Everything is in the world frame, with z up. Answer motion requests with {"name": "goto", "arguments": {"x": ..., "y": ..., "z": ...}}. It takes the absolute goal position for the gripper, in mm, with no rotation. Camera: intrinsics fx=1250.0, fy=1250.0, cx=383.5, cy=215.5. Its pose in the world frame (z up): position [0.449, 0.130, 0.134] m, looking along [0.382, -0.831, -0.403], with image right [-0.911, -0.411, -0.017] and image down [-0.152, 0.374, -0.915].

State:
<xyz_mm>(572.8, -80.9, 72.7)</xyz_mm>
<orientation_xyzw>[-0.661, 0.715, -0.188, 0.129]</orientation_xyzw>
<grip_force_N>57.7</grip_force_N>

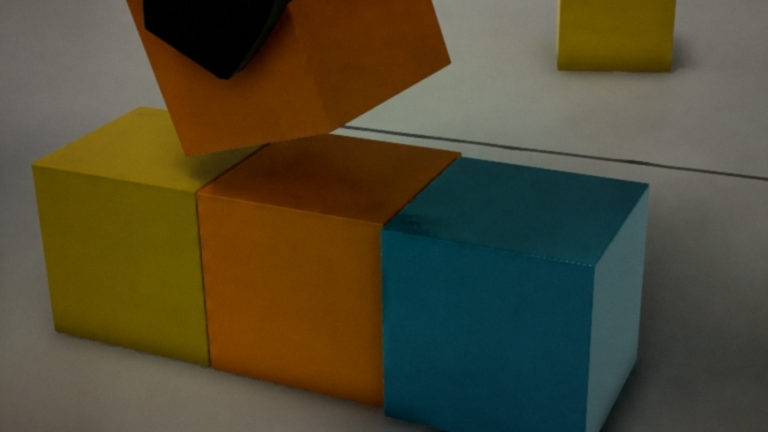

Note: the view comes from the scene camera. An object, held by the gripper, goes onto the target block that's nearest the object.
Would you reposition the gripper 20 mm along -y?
{"name": "goto", "arguments": {"x": 572.8, "y": -100.9, "z": 72.7}}
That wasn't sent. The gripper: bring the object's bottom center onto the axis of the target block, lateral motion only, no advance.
{"name": "goto", "arguments": {"x": 570.2, "y": -81.2, "z": 72.7}}
